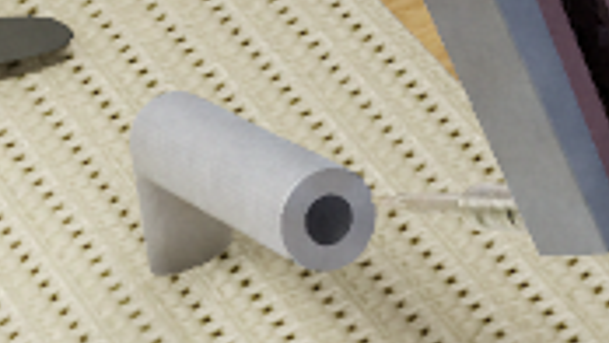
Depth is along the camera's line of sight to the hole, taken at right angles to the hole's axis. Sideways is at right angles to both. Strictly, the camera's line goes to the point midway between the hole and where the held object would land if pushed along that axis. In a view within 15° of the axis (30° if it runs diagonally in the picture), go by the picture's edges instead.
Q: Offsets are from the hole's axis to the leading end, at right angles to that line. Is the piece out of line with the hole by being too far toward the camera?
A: Yes

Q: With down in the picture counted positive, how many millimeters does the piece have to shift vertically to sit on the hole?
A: 5.6 mm

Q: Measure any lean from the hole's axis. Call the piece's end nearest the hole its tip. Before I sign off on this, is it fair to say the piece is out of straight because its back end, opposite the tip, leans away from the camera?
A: No

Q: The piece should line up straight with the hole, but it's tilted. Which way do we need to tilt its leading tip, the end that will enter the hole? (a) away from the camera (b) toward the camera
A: b

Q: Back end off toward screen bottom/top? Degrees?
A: Toward screen top, 8°
